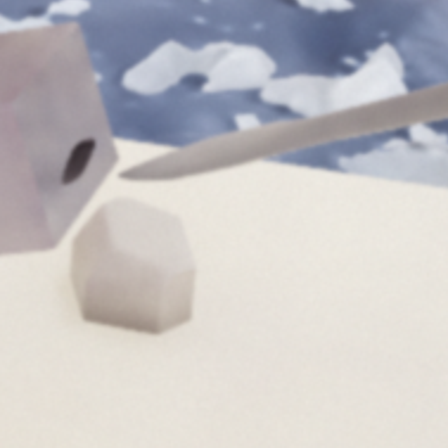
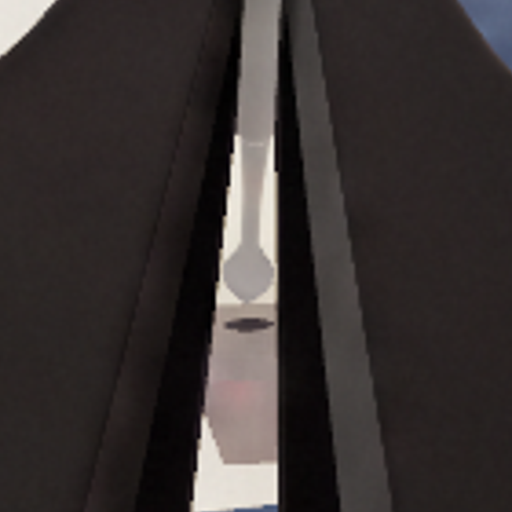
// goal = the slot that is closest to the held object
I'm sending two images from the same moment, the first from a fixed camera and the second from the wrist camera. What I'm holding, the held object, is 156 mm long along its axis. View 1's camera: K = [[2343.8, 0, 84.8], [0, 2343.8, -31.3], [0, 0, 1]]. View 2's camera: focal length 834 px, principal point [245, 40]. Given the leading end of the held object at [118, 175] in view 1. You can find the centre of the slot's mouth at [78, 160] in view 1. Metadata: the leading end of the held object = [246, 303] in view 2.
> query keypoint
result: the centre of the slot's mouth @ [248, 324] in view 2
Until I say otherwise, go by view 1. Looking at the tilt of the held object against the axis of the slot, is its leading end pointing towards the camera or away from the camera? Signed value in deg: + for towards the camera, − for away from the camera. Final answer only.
-13
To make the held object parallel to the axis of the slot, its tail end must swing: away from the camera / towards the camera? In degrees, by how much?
away, 13°
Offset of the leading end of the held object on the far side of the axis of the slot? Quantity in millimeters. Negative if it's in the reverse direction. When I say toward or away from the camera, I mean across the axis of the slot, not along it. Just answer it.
1
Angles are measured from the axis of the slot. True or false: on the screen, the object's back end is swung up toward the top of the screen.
True
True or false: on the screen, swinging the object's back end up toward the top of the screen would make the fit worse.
True
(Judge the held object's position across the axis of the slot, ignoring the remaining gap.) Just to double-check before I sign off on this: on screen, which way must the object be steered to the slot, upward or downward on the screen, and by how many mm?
Upward, 2 mm
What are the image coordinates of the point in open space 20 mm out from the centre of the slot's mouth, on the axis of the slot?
[306, 132]
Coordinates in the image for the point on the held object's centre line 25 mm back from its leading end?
[377, 118]
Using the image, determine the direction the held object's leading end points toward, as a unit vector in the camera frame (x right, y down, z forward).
[-0.78, 0.22, 0.58]
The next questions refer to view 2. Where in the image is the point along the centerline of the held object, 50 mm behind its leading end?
[256, 120]
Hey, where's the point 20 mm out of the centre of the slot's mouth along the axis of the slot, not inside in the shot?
[228, 248]
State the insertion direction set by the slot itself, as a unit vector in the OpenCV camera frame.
[0.14, 0.75, 0.64]
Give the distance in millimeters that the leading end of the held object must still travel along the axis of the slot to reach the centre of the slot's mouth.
3 mm
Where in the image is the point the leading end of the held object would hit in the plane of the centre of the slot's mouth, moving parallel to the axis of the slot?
[249, 314]
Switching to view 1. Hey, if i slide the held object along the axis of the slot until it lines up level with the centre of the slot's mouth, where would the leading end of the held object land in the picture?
[84, 179]
